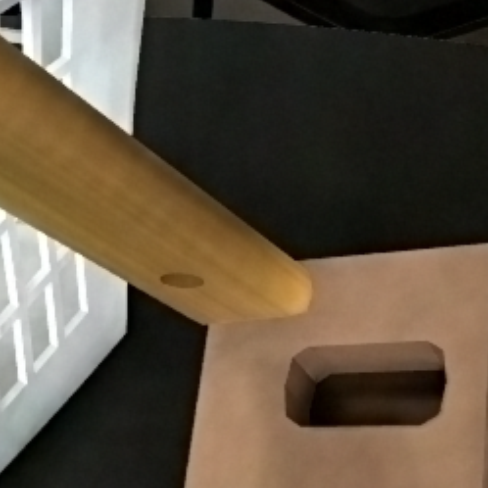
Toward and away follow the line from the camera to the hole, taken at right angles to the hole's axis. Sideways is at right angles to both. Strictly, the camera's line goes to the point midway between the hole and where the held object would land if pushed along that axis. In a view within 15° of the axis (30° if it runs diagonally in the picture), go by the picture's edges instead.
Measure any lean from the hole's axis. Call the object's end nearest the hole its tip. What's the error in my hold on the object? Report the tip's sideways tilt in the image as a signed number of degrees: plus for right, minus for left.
8°

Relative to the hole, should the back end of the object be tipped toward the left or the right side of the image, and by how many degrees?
Toward the right side, 8 degrees

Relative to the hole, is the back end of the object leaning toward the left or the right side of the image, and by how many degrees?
Toward the left side, 8 degrees

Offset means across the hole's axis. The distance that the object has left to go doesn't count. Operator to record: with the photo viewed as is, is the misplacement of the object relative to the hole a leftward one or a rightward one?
Leftward

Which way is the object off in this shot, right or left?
It's off to the left.

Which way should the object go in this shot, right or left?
It should go right.

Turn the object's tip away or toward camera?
toward

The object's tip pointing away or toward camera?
away

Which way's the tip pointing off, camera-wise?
Away from the camera.

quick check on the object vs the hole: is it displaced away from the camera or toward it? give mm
away from the camera, 14 mm

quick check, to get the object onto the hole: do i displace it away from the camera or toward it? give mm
toward the camera, 14 mm

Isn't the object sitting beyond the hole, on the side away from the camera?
Yes
